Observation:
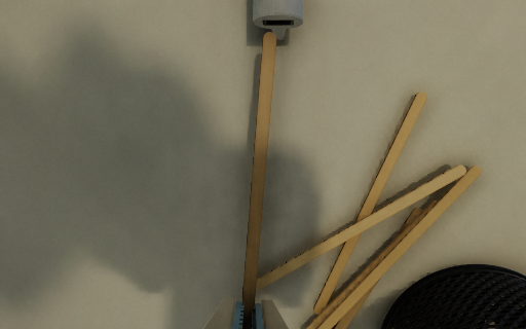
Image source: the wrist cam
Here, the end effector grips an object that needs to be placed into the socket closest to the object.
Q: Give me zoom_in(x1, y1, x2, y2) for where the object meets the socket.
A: zoom_in(210, 0, 330, 120)
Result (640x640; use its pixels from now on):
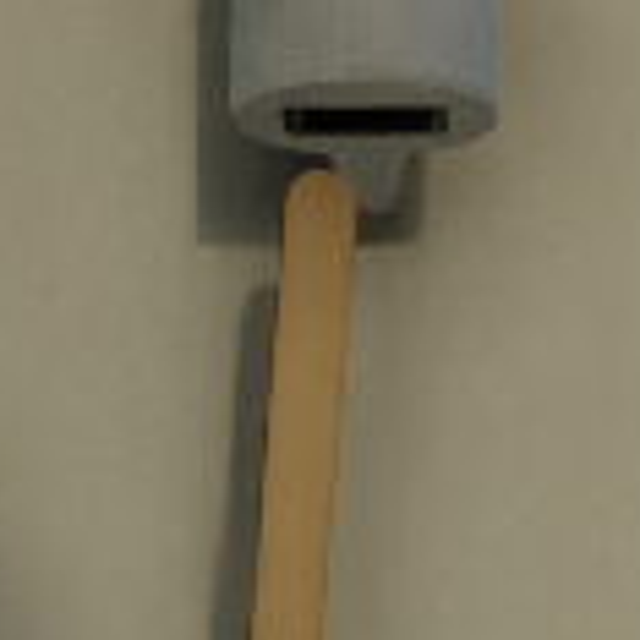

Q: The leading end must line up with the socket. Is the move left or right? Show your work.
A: Leading end at [323, 172], socket at [365, 121]
Gap along the axis ≈ 3.0 mm
Pushed straight in, it lands at [323, 123]
Its miss has a component of 41.8 px left
Scale that way ≈ 15.63 px/mm
Offset = 41.8 / 15.63 = 2.7 mm
Answer: right

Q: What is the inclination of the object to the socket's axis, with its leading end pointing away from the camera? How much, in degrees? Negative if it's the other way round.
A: +4

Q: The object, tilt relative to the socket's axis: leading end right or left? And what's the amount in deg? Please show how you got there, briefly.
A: Leading end at [323, 172]
20 mm back along its center line: [297, 487]
If it were straight, that would be at [317, 490]
The difference has a component of 19.5 px left
At about 15.14 px/mm, that's 19.5 / 15.14 = 1.3 mm
Its rear end leans asin(1.3 / 20) = 4° that way, so its leading end points right
Answer: right, 4°

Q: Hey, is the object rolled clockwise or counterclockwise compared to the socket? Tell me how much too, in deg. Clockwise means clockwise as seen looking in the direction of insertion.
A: Hard to tell from this view: probably between 46° clockwise and 11° clockwise. A closer look or another angle would help.

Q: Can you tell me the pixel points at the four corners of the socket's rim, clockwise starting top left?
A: [295, 109], [435, 108], [433, 132], [300, 132]

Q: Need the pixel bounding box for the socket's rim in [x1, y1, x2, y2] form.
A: [295, 108, 435, 132]

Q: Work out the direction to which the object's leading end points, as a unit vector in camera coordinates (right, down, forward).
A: [0.08, -0.99, -0.09]

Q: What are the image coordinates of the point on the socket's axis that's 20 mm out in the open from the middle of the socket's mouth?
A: [358, 443]

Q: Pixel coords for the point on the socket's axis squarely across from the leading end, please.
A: [364, 170]
